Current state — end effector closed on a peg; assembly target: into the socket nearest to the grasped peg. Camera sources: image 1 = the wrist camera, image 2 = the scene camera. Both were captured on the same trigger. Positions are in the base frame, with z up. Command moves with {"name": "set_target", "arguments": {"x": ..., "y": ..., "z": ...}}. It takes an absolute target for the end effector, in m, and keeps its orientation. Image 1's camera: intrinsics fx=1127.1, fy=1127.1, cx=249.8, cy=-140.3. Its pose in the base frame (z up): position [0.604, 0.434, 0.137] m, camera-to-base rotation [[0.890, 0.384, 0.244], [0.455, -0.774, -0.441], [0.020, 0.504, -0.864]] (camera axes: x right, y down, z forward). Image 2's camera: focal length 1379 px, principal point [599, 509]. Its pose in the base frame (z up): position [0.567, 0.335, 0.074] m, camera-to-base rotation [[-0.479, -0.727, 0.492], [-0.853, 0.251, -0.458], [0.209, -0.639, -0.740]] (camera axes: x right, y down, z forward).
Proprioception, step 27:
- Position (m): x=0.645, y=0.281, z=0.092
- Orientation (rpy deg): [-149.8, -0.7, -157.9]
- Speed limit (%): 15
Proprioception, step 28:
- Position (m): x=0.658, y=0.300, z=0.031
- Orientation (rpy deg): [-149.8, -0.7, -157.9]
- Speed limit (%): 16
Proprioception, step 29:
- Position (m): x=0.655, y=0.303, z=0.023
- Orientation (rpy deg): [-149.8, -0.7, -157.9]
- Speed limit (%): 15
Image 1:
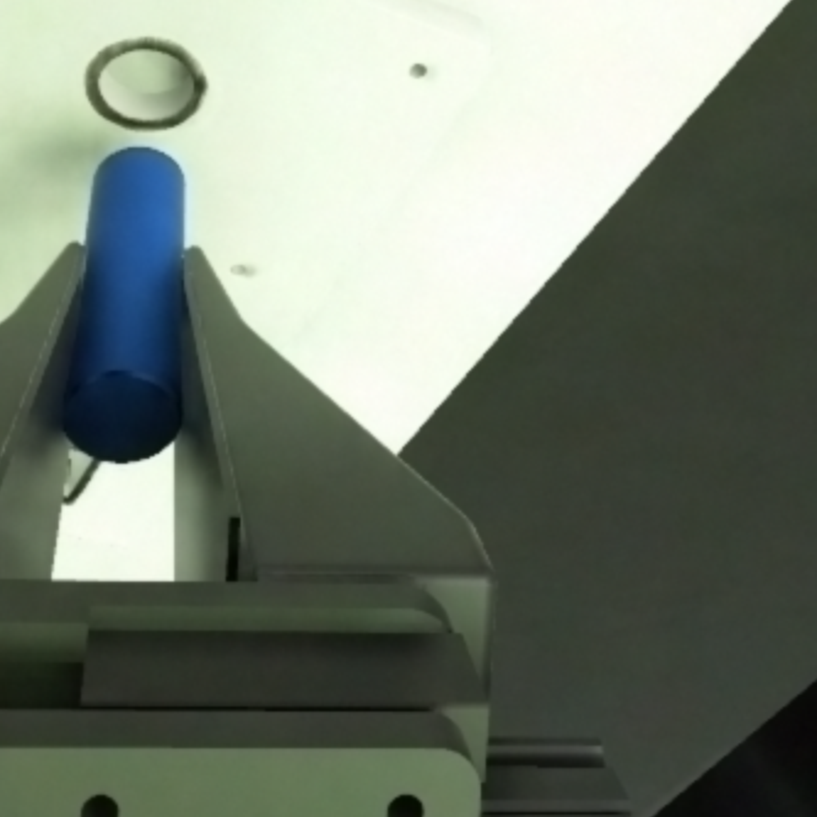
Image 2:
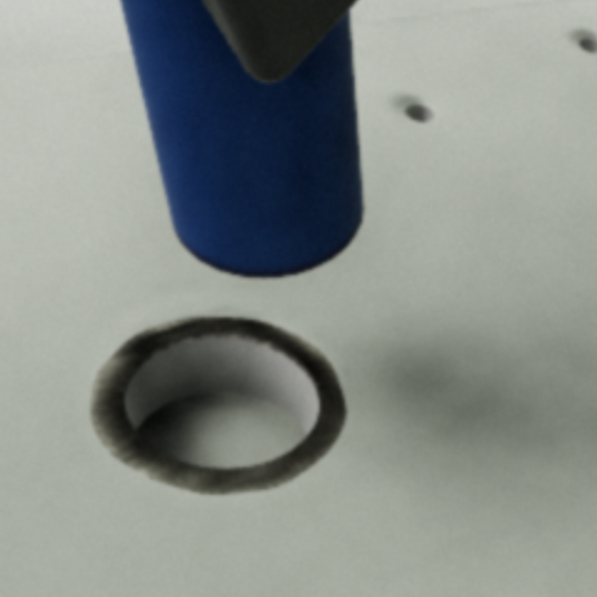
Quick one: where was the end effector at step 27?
x=0.645, y=0.281, z=0.092
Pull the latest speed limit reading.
15%
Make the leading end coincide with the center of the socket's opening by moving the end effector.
{"name": "set_target", "arguments": {"x": 0.653, "y": 0.307, "z": 0.004}}
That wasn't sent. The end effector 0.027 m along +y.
{"name": "set_target", "arguments": {"x": 0.655, "y": 0.330, "z": 0.023}}
